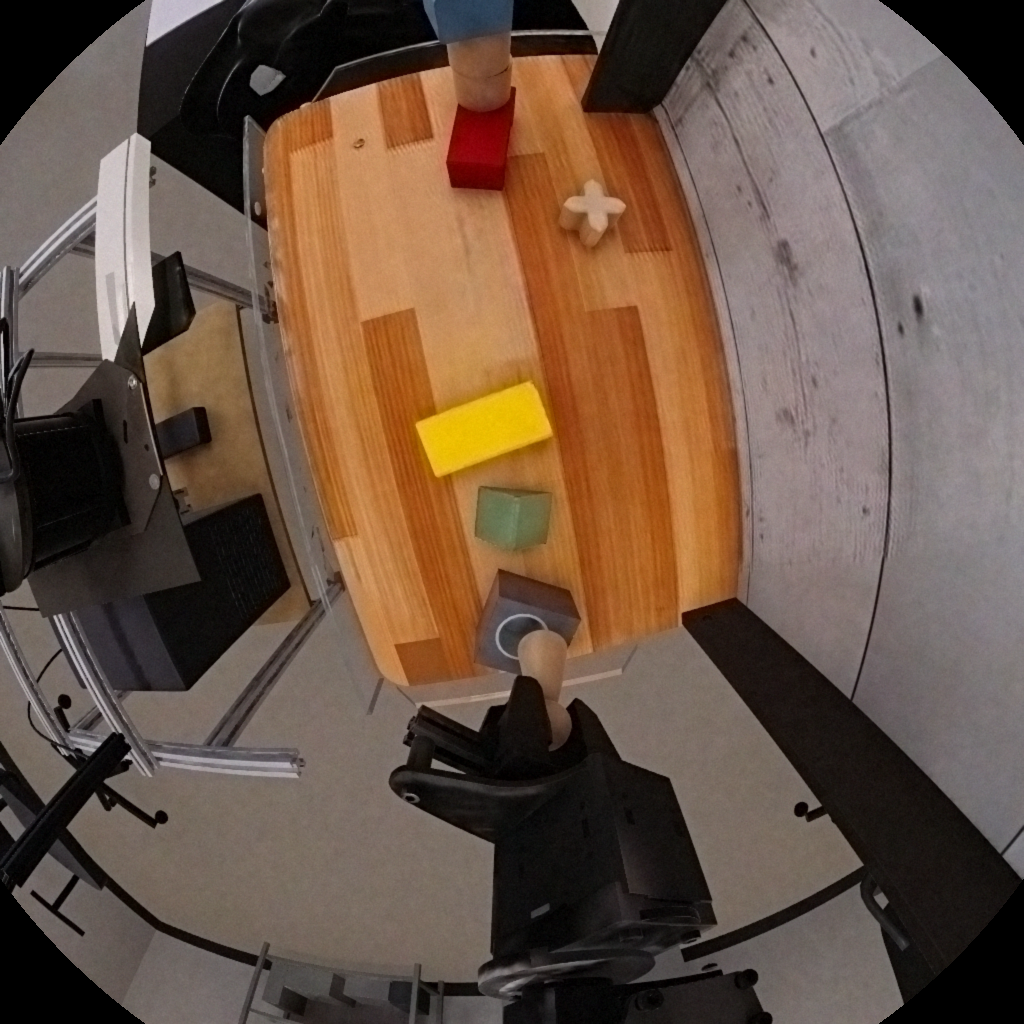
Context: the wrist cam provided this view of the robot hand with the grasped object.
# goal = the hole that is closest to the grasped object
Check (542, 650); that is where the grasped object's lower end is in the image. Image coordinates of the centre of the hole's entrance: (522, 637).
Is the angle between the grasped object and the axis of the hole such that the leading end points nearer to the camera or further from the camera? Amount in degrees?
nearer, 3.0°
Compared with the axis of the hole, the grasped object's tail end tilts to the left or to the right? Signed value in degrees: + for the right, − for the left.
-4.9
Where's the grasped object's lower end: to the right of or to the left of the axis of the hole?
right
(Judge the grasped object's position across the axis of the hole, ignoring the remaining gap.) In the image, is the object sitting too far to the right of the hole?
Yes
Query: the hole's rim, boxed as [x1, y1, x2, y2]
[498, 616, 546, 657]
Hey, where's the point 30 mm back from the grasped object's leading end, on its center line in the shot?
(544, 691)
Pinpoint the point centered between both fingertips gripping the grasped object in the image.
(542, 706)
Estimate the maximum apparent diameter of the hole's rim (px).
48 px
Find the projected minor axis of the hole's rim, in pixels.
40 px
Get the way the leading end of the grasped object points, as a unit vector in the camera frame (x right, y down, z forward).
[0.04, -0.30, 0.95]
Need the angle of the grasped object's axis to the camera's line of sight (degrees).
35.7°
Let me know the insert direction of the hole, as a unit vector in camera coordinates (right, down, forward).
[-0.04, -0.24, 0.97]
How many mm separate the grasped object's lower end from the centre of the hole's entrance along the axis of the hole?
18.2 mm
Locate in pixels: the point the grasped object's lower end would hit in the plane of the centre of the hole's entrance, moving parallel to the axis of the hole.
(538, 631)
